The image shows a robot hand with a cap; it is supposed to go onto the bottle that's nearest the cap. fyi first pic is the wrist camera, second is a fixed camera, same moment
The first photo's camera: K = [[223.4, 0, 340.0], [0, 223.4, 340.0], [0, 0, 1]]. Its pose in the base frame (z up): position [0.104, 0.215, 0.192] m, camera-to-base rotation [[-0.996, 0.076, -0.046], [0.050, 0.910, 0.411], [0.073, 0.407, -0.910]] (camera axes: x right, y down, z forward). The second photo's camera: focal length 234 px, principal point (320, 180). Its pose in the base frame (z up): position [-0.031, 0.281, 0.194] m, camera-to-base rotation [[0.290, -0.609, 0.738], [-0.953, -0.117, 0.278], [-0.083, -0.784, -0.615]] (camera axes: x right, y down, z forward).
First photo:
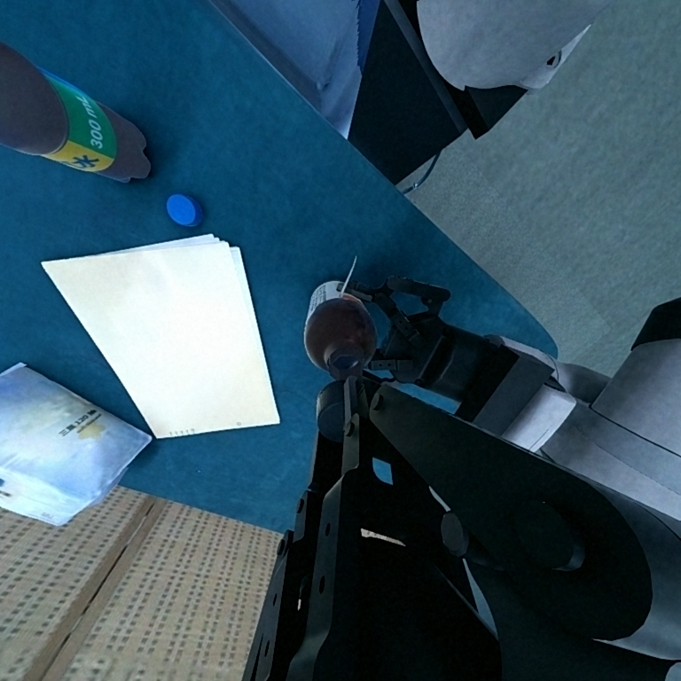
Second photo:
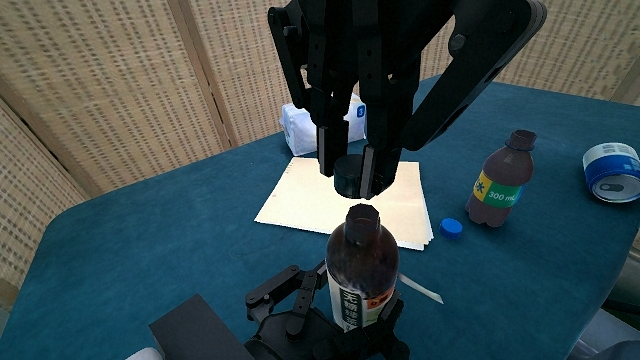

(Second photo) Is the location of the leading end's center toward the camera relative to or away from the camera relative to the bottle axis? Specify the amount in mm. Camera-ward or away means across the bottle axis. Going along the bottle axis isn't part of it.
Away, 6.3 mm
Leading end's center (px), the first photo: (342, 400)
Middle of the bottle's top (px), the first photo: (346, 368)
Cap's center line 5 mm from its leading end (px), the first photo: (342, 406)
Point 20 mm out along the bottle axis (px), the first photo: (349, 386)
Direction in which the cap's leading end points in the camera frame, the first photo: [-0.06, -0.39, 0.92]
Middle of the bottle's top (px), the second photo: (363, 214)
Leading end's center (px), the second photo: (354, 185)
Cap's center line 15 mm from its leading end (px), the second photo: (355, 168)
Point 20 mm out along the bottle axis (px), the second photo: (364, 194)
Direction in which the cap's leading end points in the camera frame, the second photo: [0.06, 0.79, 0.61]
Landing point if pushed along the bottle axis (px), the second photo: (354, 207)
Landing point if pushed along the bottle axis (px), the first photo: (339, 379)
